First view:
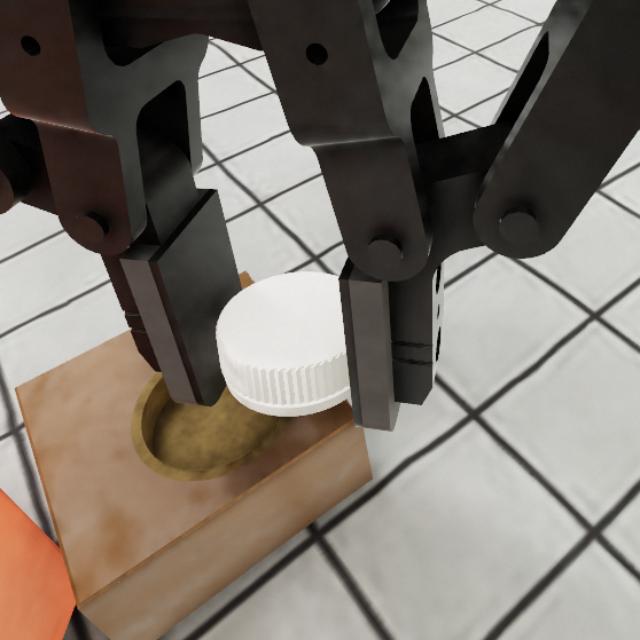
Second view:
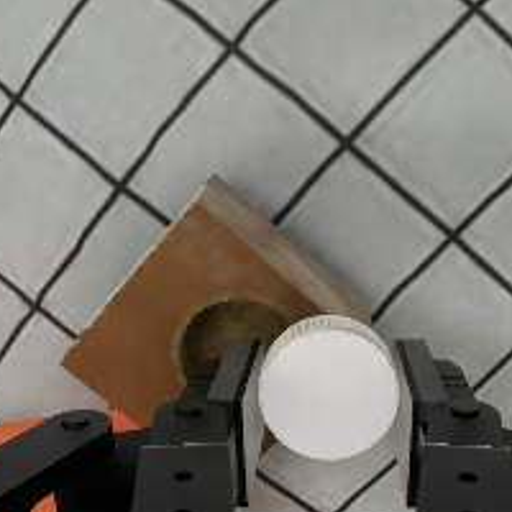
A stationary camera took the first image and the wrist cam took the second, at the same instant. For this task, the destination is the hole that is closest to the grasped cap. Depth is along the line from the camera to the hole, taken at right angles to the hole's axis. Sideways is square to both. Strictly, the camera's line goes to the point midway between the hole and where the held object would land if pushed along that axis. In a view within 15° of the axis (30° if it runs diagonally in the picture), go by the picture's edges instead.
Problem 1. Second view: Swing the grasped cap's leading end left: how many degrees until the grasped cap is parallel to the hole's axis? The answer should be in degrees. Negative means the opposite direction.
+1
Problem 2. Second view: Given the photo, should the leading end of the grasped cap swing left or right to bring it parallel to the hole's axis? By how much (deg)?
Left, 1 degree
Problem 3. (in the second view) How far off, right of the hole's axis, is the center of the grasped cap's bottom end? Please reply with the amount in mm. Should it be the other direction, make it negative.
+20.5
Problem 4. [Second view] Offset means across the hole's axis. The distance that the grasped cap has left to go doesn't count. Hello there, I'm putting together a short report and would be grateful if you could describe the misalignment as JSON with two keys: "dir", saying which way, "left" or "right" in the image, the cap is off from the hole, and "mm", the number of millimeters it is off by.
{"dir": "right", "mm": 20.5}
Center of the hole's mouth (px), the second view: (242, 358)
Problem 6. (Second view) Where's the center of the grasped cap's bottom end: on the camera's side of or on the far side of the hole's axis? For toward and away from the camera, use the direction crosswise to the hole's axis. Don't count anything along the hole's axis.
Camera's side
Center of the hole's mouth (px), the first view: (215, 402)
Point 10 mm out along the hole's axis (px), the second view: (237, 378)
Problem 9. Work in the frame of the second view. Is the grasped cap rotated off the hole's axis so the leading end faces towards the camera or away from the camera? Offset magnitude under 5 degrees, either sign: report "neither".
Away
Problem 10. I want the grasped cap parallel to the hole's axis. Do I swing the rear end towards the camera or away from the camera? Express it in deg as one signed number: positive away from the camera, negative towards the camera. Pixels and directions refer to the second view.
+12
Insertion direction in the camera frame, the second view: [0.00, -0.39, 0.92]
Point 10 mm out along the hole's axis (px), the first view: (202, 374)
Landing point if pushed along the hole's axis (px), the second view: (329, 349)
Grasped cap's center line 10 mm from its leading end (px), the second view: (328, 393)
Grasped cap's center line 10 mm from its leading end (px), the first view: (295, 320)
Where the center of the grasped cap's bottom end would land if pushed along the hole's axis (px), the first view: (312, 403)
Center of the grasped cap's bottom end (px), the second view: (328, 379)
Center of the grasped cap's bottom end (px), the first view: (300, 360)
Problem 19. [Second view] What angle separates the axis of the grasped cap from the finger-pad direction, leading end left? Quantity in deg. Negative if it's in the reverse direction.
0
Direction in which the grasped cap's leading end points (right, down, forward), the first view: [0.02, 0.89, 0.46]
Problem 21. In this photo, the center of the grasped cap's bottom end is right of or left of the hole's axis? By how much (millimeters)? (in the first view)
Right, 18.6 mm
